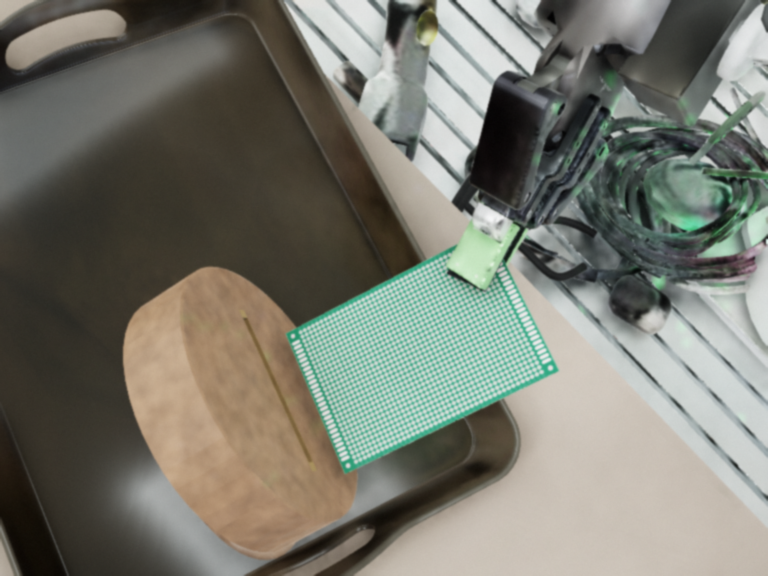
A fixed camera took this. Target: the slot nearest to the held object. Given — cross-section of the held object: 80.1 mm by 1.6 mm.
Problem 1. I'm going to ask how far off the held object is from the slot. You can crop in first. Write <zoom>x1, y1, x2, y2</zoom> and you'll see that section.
<zoom>130, 136, 570, 576</zoom>
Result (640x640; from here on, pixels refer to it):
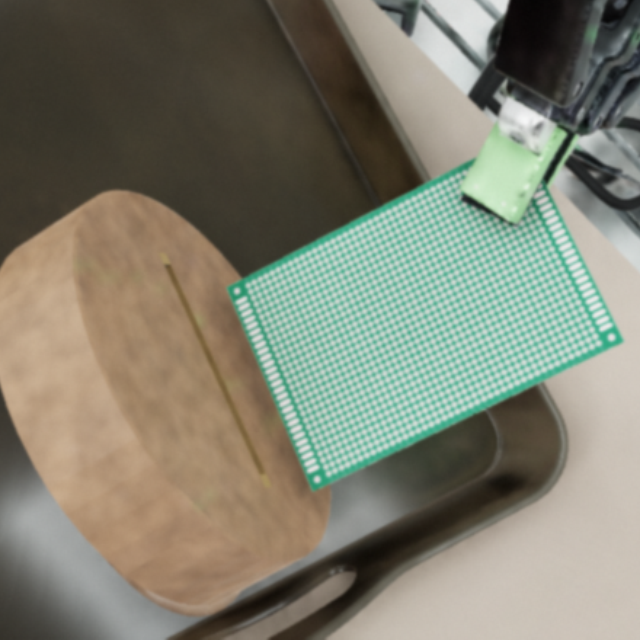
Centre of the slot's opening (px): [214, 367]
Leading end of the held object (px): [269, 387]
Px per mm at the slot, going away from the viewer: 1.2
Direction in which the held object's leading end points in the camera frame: [-0.87, 0.45, 0.18]
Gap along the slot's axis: 10 mm
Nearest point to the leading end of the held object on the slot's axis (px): [236, 353]

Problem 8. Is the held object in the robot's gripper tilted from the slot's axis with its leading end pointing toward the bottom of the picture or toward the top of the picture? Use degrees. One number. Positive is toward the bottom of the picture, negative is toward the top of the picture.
-3

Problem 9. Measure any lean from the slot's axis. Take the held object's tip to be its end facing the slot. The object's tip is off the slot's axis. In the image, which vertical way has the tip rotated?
Up

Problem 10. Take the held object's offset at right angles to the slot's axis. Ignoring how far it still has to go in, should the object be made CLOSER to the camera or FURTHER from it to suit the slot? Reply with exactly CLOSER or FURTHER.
CLOSER

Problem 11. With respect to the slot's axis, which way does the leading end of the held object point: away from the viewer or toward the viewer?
Toward

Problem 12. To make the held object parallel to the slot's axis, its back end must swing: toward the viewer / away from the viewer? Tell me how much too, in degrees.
5 degrees toward
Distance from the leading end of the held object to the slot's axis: 19 mm
